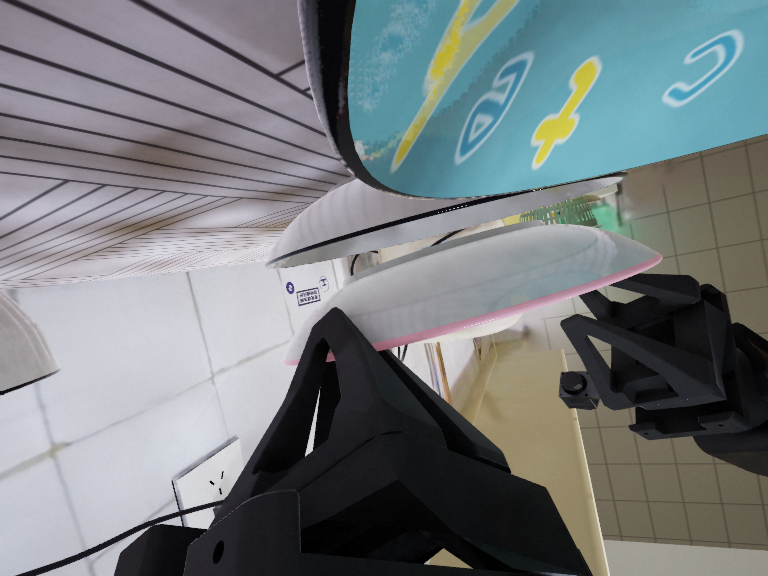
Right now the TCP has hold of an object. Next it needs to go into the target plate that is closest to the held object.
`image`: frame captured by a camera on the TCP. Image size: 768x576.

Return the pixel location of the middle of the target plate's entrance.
(434, 229)

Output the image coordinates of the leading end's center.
(438, 255)

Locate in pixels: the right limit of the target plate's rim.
(605, 187)

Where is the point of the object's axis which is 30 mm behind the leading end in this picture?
(453, 305)

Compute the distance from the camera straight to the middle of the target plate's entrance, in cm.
23.0 cm

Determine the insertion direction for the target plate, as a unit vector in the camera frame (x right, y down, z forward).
[-0.23, -0.97, -0.07]

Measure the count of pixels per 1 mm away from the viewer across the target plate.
0.1

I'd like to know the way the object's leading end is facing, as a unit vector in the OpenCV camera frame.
[-0.28, -0.96, 0.04]

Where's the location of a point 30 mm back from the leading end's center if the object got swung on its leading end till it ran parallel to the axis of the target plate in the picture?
(450, 306)

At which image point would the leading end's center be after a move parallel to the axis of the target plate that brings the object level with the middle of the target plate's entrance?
(432, 228)

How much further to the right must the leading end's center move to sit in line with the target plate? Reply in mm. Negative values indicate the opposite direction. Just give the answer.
0.9

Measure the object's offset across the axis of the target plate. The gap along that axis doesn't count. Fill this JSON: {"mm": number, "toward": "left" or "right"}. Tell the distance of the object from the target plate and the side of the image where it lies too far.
{"mm": 0.9, "toward": "left"}

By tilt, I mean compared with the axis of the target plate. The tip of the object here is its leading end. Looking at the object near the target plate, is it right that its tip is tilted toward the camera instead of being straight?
No

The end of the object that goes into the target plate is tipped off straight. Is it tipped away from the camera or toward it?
away

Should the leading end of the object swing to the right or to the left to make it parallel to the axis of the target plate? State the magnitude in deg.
Right, 3.9 degrees

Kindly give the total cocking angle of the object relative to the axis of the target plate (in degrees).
6.8 degrees
